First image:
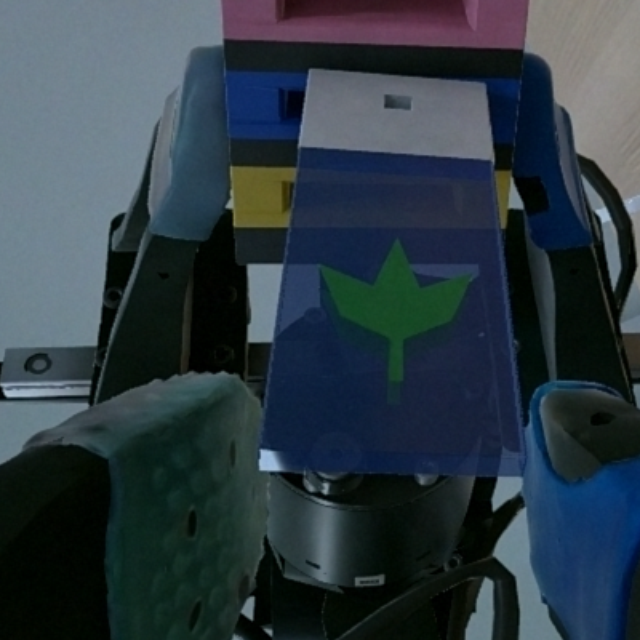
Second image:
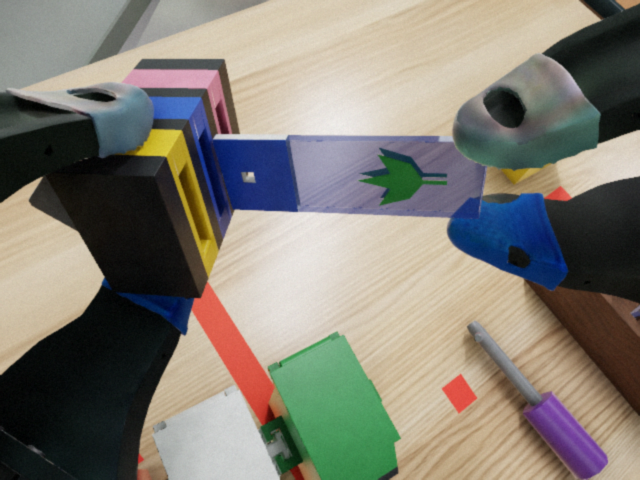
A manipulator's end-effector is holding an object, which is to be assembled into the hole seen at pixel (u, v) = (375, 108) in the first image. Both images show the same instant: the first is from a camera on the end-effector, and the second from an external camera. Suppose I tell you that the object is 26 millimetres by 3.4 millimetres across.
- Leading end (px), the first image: (397, 84)
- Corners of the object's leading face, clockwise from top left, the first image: (309, 67), (485, 81), (483, 101), (309, 87)
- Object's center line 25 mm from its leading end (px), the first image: (397, 176)
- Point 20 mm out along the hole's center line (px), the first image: (380, 173)
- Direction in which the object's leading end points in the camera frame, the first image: [-0.09, -0.62, 0.78]
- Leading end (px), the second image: (224, 173)
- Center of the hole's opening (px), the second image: (213, 175)
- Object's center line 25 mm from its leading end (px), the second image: (303, 175)
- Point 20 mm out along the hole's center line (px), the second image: (279, 177)
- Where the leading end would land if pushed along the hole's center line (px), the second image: (219, 173)
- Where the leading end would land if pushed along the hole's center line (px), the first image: (397, 80)
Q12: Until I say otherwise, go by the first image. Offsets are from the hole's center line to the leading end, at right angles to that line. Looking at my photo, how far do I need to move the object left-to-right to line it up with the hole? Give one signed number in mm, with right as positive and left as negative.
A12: -4 mm
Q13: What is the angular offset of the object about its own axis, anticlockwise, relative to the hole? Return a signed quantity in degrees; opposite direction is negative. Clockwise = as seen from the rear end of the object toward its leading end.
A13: -1.6
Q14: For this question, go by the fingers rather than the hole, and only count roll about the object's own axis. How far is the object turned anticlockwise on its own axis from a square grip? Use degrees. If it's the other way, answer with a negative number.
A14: -6.8
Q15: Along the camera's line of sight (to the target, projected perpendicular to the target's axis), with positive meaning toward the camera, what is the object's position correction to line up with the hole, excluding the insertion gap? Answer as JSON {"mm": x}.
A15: {"mm": -4}
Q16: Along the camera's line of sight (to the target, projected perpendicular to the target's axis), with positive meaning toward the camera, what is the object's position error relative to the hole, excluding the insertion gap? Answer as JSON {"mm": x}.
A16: {"mm": 4}
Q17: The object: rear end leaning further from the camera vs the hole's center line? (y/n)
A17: Yes
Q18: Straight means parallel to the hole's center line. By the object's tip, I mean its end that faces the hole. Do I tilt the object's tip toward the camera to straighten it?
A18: No.
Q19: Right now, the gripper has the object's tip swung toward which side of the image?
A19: Right
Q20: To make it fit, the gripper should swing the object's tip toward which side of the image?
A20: Left
